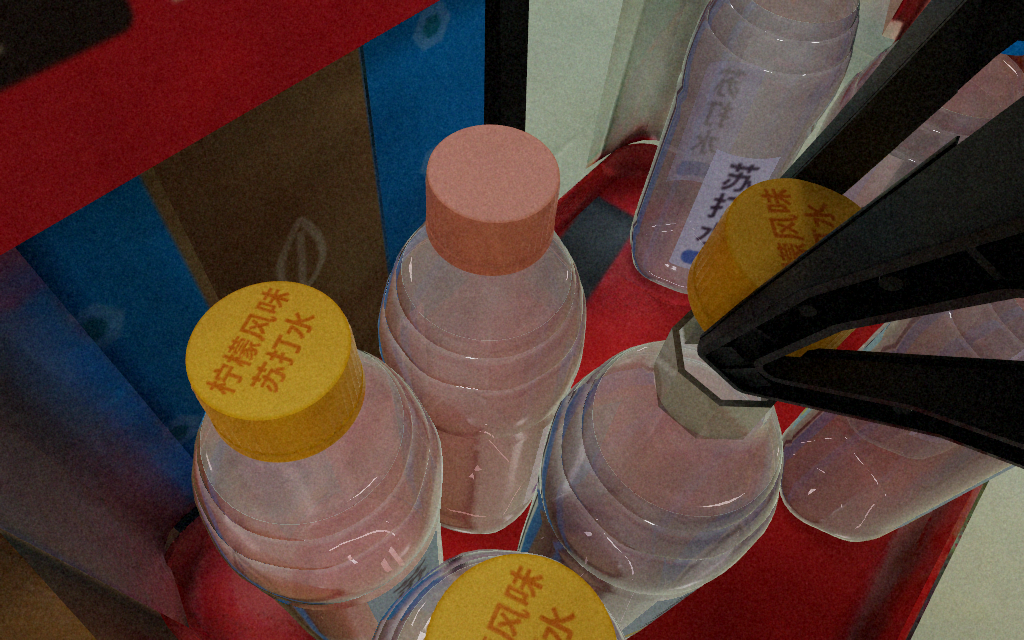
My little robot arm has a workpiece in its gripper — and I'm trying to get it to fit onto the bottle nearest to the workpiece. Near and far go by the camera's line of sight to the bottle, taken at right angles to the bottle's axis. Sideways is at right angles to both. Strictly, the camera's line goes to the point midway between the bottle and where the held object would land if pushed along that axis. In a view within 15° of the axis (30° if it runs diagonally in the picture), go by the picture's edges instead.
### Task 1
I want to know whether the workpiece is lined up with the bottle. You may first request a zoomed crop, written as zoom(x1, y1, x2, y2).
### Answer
zoom(620, 150, 890, 420)
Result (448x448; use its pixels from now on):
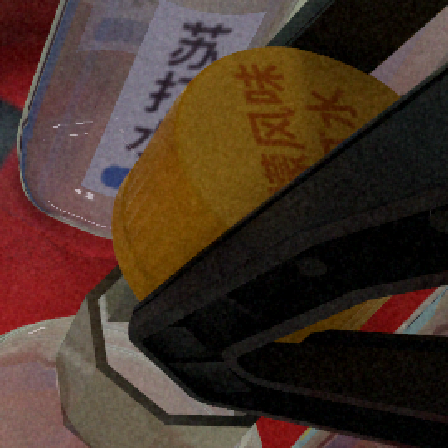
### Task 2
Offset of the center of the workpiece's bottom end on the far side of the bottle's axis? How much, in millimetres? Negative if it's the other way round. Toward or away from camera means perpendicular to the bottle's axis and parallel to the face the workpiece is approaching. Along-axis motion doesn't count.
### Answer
9.1
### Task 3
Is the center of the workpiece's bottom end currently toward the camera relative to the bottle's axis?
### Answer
no
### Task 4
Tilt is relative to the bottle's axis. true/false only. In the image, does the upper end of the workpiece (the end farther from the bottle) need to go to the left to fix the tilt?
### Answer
true
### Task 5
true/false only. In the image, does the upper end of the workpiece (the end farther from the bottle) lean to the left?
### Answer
false
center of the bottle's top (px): (190, 334)
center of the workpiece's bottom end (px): (241, 247)
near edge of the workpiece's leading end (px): (179, 339)
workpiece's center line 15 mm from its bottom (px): (299, 174)
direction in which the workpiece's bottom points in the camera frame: [-0.11, 0.49, 0.86]
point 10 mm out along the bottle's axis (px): (220, 290)
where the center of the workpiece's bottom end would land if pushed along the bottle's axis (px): (219, 280)
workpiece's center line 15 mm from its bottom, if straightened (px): (293, 169)
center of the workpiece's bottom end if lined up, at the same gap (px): (212, 302)
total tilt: 3 degrees
